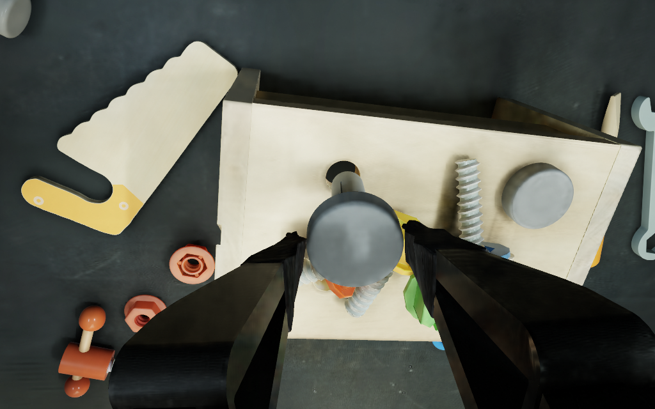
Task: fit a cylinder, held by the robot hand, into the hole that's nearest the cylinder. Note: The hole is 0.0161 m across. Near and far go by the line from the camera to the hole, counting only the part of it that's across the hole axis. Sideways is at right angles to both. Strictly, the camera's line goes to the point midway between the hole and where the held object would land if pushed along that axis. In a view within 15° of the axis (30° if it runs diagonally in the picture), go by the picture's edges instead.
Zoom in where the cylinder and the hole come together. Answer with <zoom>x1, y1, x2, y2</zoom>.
<zoom>300, 130, 420, 250</zoom>
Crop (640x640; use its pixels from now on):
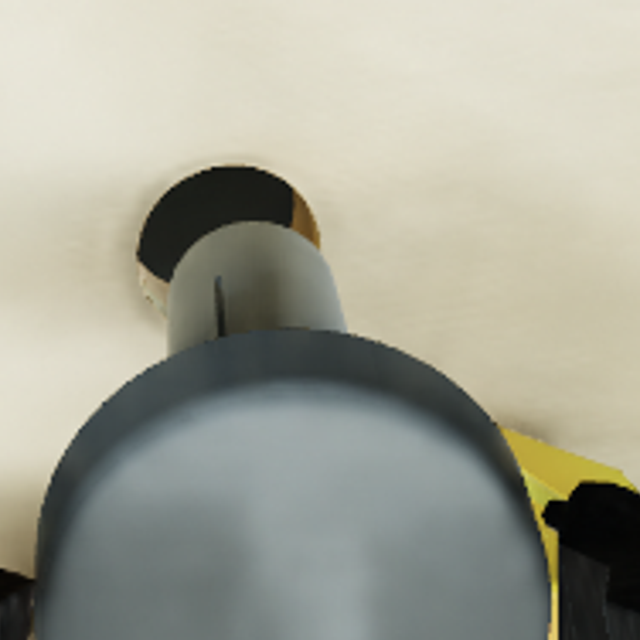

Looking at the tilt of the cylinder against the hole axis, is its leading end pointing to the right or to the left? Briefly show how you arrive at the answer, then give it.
Leading end at [252, 299]
50 mm back along its center line: [289, 592]
If it were straight, that would be at [387, 586]
The difference has a component of 91.1 px to the left
At about 15.67 px/mm, that's 91.1 / 15.67 = 5.8 mm
Its rear end leans asin(5.8 / 50) = 7° that way, so its leading end points to the right
Final answer: Right

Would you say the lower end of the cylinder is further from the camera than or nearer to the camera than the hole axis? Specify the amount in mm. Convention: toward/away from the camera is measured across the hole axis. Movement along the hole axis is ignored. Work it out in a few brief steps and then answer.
Leading end at [252, 299], hole at [229, 253]
Gap along the axis ≈ 11.3 mm
Pushed straight in, it lands at [229, 252]
Its miss has a component of 0.7 px nearer to the camera
Scale that way ≈ 10.54 px/mm
Offset = 0.7 / 10.54 = 0.1 mm
Final answer: Nearer, 0.1 mm
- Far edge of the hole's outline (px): [264, 329]
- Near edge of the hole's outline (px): [191, 174]
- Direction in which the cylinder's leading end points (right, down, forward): [-0.01, -0.41, 0.91]
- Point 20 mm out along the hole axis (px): [270, 340]
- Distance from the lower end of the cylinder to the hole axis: 0.1 mm
